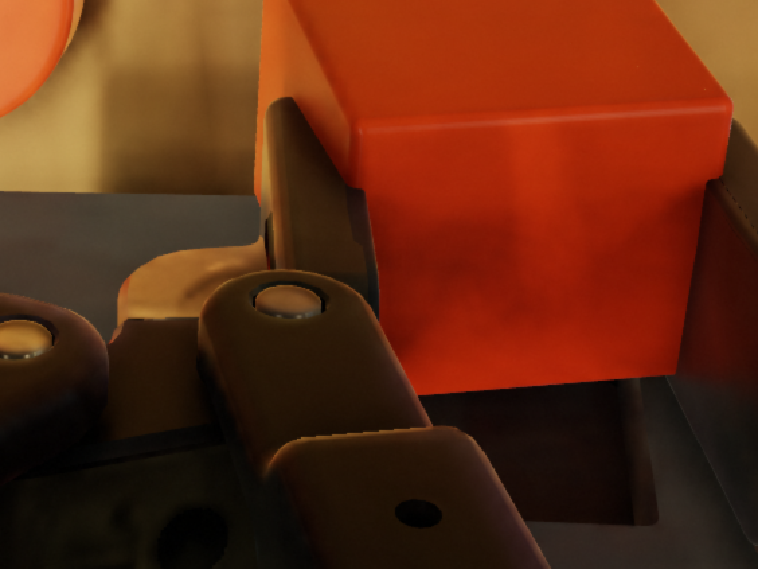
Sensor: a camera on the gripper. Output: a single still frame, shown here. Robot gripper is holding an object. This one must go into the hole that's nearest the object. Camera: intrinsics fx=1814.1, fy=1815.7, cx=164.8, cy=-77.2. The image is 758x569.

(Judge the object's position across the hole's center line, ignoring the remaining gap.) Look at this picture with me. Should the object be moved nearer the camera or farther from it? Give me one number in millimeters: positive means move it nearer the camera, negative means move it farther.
+4 mm

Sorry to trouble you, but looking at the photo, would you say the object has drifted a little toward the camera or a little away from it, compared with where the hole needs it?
away

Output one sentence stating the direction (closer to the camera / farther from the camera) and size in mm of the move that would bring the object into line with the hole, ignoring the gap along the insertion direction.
Move it 4 mm closer to the camera.

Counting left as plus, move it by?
1 mm

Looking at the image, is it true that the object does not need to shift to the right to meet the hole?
Yes

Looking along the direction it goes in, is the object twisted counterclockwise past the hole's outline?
Yes.

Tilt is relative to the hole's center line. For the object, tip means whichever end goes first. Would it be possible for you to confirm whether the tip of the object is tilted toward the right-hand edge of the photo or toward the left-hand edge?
It is tilted toward the left-hand edge.

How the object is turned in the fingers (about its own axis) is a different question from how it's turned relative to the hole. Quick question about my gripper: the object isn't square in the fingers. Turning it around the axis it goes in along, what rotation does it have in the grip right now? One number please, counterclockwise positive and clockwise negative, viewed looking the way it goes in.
9°
